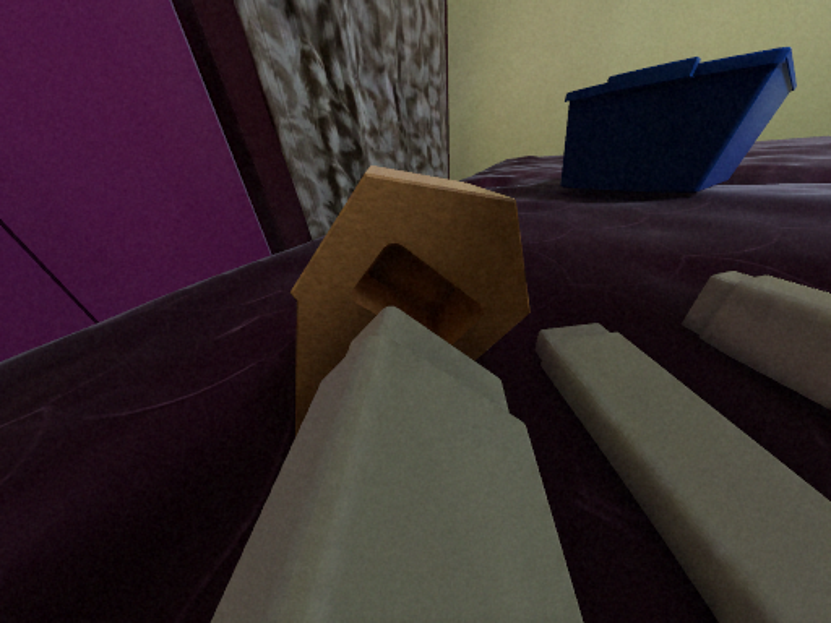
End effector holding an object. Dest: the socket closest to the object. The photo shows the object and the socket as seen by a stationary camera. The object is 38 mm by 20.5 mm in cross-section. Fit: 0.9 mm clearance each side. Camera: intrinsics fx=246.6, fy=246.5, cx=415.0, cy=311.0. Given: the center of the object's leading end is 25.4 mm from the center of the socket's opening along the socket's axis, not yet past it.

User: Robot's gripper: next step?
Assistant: Swing the object's rear end 12 deg right, pivoting on its leading end. Move the object 2.2 mm right. Then guide it straight in.

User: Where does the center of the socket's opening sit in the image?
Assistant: (421, 304)

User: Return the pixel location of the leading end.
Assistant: (428, 365)

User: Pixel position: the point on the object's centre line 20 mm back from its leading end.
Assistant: (424, 459)

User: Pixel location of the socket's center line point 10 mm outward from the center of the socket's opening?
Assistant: (426, 322)

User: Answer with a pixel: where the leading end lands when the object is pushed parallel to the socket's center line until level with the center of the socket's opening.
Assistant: (415, 307)

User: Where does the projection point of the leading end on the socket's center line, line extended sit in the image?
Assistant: (437, 361)
